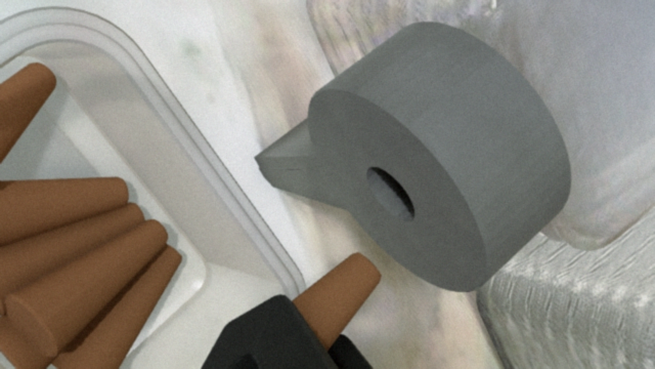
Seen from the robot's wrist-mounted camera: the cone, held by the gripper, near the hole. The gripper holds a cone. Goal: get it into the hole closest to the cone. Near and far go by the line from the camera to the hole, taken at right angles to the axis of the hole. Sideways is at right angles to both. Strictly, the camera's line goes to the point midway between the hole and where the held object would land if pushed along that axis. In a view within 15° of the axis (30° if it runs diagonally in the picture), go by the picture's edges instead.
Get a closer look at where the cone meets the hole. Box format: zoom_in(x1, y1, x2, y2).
zoom_in(290, 69, 590, 369)
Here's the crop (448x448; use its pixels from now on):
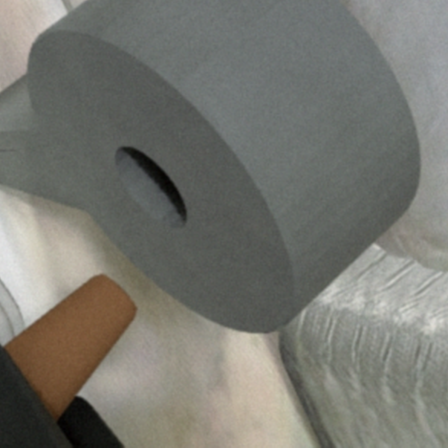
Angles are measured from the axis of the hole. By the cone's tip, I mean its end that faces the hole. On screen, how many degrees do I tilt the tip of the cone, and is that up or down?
5°, down
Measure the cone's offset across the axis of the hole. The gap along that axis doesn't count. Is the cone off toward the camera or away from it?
toward
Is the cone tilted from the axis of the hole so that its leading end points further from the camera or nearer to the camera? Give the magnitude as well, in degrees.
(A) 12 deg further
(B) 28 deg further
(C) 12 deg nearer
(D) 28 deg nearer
C
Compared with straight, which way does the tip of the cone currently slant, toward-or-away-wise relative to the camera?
Toward the camera
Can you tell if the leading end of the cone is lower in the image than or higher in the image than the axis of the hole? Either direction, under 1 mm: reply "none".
Lower
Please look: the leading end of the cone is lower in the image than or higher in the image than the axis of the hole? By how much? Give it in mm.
8.0 mm lower
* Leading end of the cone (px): [121, 290]
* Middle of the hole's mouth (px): [150, 187]
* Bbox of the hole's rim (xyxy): [115, 146, 187, 228]
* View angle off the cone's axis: 83 deg
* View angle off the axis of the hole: 66 deg
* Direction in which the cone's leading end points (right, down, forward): [0.71, -0.69, 0.16]
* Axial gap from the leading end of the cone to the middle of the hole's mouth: 13.9 mm
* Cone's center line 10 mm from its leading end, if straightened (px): [66, 337]
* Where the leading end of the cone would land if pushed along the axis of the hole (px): [193, 227]
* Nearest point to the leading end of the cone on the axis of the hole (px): [78, 247]
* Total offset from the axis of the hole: 8.3 mm
